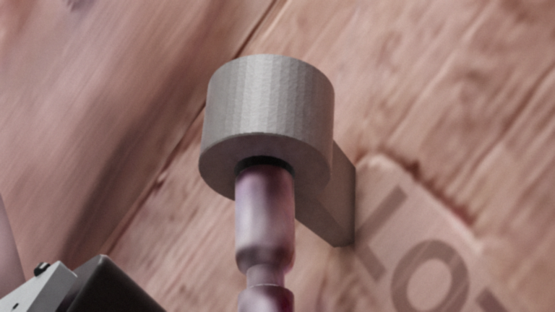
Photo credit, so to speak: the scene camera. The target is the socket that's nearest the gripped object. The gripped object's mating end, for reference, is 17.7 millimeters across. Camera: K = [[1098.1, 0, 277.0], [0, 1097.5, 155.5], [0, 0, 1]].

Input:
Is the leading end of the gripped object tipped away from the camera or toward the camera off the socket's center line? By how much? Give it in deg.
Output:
1.1° toward
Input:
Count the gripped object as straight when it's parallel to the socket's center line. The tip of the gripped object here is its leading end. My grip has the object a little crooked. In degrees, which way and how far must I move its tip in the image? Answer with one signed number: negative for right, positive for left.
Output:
-4.6°
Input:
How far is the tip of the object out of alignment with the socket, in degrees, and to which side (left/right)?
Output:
4.6 degrees, left
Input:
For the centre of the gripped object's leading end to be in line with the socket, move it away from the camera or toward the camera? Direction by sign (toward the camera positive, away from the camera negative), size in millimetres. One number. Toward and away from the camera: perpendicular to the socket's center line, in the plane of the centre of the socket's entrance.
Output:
-1.8
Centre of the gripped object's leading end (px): (264, 179)
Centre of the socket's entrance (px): (264, 172)
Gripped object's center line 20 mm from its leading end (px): (264, 236)
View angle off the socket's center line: 56.9°
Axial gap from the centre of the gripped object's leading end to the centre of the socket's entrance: 3.5 mm
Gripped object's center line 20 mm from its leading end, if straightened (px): (259, 235)
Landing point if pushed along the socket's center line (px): (265, 169)
